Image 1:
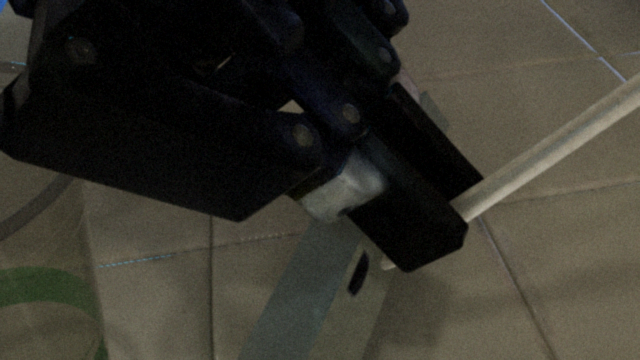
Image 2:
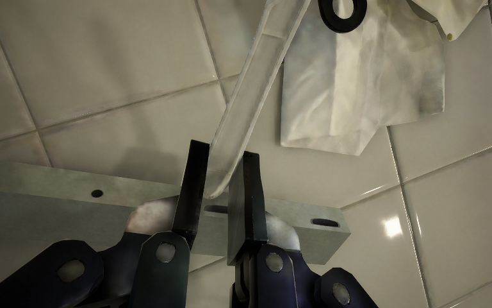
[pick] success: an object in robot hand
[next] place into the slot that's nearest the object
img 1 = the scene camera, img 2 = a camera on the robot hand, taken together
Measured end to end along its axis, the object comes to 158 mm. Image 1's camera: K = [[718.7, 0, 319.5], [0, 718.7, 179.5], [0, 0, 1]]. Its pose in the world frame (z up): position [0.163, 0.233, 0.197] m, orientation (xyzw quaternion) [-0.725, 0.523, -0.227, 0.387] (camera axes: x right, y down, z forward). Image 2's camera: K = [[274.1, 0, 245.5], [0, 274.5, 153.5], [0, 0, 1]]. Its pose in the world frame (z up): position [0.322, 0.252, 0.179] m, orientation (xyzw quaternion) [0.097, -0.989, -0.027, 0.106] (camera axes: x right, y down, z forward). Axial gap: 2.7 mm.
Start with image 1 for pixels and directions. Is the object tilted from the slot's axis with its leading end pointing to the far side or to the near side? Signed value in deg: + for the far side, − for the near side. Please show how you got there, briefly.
If it were straight, the object would be seen about 55° from end-on
It's seen about 48° from end-on
Its tail end leans 55 - 48 = 7° to the near side, so its leading end points to the far side
=> +7
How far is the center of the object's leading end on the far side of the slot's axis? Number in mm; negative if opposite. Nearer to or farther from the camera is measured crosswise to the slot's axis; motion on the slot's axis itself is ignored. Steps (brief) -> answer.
Image 1: leading end at [381, 264], slot at [359, 274]
Image 2: leading end at [208, 197], slot at [222, 209]
Let g be the gap along the axis, d the offset away from image 1's camera, and s the offset downward in image 1
s ≈ -0.9 mm
In image 1 it looks 7.0 mm out along the axis: 0.8 g + 0.6 d = 7.0
In image 2 it looks -7.9 mm across the axis (right is positive): -0.95 d + 0.31 s = -7.9
Solving: g = 2.7 mm, d = 8.0 mm
=> +8.0
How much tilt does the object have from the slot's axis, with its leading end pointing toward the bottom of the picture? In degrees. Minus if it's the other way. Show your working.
Leading end at [381, 264]
50 mm back along its center line: [507, 177]
If it were straight, that would be at [539, 211]
The difference has a component of 42.0 px toward the top of the picture
At about 4.11 px/mm, that's 42.0 / 4.11 = 10.2 mm
Its tail end leans asin(10.2 / 50) = 12° that way, so its leading end points toward the bottom of the picture
=> +12
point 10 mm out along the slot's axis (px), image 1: [387, 265]
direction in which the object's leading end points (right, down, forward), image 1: [-0.55, 0.50, 0.67]
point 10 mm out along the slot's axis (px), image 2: [227, 194]
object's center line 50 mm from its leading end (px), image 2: [237, 126]
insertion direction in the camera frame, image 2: [-0.28, 0.76, 0.58]
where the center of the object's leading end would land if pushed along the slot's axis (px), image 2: [207, 201]
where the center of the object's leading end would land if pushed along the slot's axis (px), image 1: [374, 266]
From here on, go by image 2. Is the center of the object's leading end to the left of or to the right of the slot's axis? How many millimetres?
left, 7.8 mm
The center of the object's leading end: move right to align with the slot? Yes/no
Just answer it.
yes
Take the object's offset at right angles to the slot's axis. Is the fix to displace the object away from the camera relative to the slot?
No
